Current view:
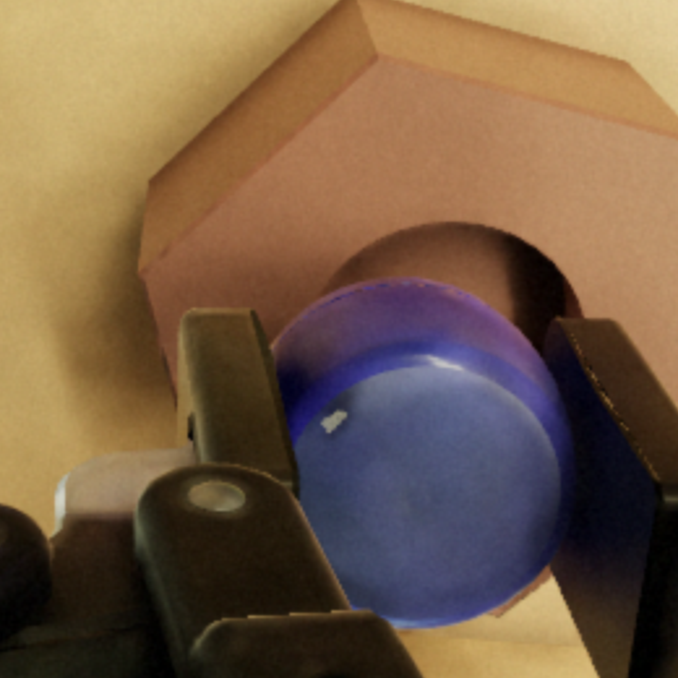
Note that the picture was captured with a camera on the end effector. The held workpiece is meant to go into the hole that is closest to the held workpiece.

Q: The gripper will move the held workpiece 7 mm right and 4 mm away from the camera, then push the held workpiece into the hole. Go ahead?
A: Not yet. Swing the held workpiece's rear end 2° left and 5° away from the camera, pivoting on its leading end. Then make that move, and push it straight in.
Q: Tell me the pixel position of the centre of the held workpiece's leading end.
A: (394,413)
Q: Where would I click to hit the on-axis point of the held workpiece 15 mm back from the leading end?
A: (411,468)
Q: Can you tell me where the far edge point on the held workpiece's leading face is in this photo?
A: (430,542)
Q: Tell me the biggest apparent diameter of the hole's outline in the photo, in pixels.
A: 288 px
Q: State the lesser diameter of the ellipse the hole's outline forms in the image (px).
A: 256 px
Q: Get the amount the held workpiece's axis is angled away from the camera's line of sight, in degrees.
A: 21°
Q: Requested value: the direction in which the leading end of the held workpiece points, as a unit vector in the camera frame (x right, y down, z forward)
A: [0.08, -0.31, 0.95]
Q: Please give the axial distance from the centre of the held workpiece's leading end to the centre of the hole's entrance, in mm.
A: 21 mm
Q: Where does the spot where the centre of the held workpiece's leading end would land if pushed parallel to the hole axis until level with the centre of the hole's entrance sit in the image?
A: (376,335)
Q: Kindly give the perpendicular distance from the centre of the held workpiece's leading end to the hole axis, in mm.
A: 8 mm
